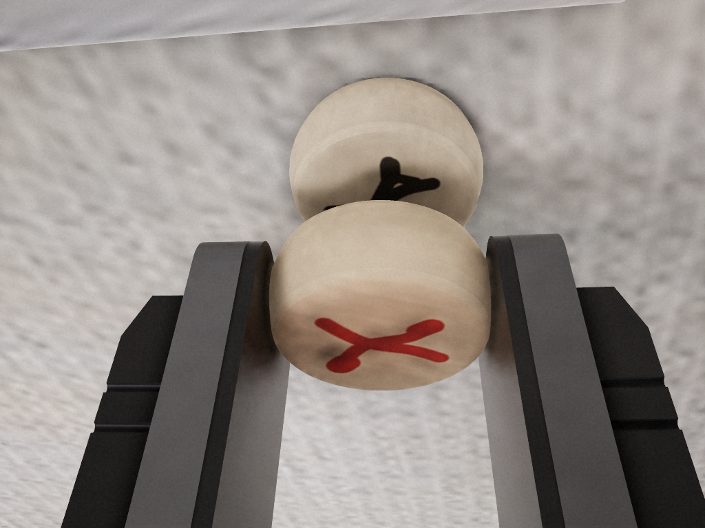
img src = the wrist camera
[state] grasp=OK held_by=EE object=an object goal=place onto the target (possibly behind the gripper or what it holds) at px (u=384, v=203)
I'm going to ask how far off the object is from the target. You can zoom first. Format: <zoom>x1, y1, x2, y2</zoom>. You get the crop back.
<zoom>210, 110, 560, 460</zoom>
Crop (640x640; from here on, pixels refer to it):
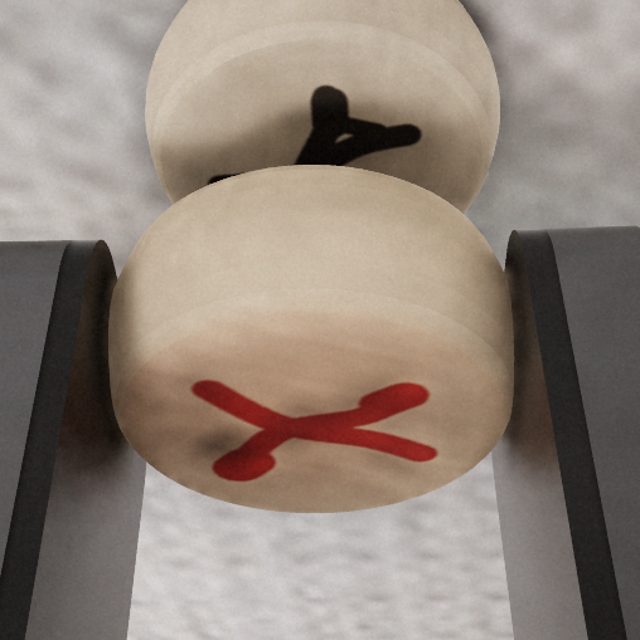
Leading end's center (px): (311, 279)
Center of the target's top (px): (320, 171)
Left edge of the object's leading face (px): (127, 278)
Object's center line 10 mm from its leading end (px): (311, 412)
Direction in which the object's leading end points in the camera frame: [0.03, -0.79, 0.62]
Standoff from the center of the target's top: 9.9 mm
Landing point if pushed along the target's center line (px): (313, 171)
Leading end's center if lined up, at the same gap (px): (318, 279)
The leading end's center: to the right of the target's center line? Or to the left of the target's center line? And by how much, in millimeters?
Left, 0.4 mm
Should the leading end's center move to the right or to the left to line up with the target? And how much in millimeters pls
Right, 0.4 mm
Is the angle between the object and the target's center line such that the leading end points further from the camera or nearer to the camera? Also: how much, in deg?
Nearer, 3°
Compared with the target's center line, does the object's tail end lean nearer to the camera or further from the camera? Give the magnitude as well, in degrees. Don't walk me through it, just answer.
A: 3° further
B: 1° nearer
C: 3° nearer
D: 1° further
A
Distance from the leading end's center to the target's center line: 0.5 mm
